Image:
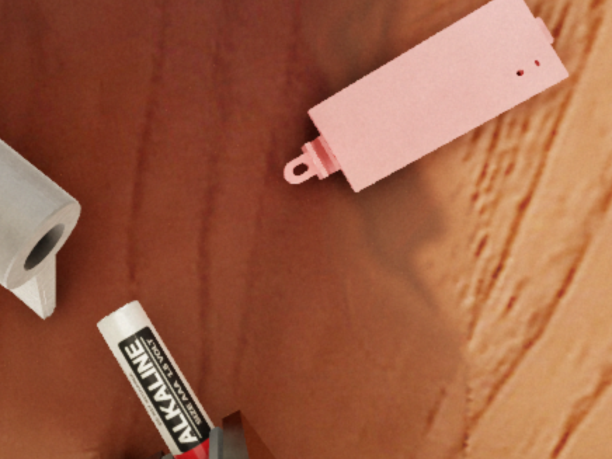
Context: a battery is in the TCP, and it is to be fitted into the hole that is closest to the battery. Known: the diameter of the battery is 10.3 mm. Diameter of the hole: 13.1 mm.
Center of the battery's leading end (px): (116, 311)
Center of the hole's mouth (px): (44, 246)
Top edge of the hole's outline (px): (64, 223)
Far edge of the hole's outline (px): (50, 251)
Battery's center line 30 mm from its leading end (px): (191, 436)
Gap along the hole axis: 20.5 mm
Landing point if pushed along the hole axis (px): (45, 251)
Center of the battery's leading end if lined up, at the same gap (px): (117, 307)

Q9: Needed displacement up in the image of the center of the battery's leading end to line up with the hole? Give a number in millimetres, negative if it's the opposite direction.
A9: 0.8

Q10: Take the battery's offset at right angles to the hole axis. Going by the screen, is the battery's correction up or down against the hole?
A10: The correction is up on the screen.

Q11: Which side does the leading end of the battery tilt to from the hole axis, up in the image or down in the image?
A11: Up

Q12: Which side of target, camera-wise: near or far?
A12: Far.

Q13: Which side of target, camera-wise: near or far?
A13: Far.
